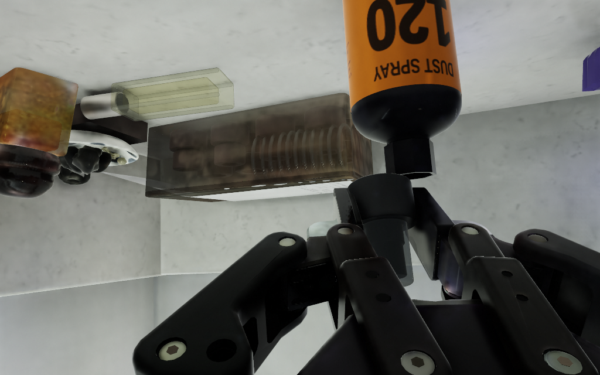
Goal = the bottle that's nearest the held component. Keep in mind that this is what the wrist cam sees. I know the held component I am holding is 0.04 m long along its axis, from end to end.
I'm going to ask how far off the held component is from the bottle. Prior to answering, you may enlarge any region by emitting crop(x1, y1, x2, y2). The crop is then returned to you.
crop(250, 100, 460, 310)
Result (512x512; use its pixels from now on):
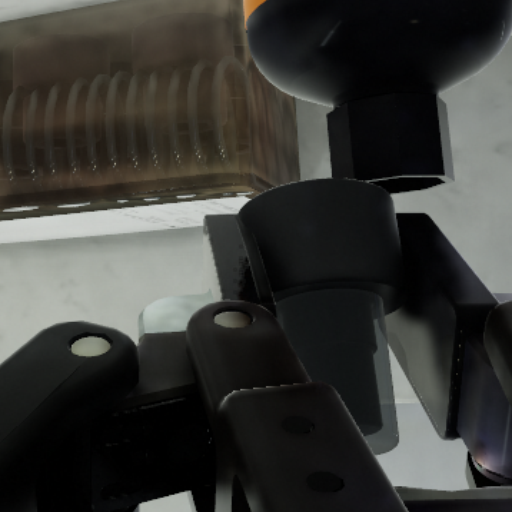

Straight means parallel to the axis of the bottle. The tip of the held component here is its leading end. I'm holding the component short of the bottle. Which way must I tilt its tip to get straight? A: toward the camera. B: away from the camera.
A

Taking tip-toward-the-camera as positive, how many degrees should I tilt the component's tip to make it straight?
16 degrees

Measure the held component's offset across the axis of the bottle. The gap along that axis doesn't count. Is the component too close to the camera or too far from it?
Too close

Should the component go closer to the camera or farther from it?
Farther

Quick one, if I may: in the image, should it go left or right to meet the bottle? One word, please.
right

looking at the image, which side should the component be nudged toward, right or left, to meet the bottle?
right

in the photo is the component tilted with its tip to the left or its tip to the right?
left

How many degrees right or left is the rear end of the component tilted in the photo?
3° right.
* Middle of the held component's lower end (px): (313, 210)
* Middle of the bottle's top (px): (392, 186)
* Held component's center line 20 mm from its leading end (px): (328, 324)
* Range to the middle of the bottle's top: 17.8 cm
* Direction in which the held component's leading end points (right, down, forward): [-0.03, -0.91, 0.41]
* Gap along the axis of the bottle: 5 mm
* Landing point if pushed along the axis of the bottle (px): (311, 183)
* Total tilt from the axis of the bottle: 16 degrees
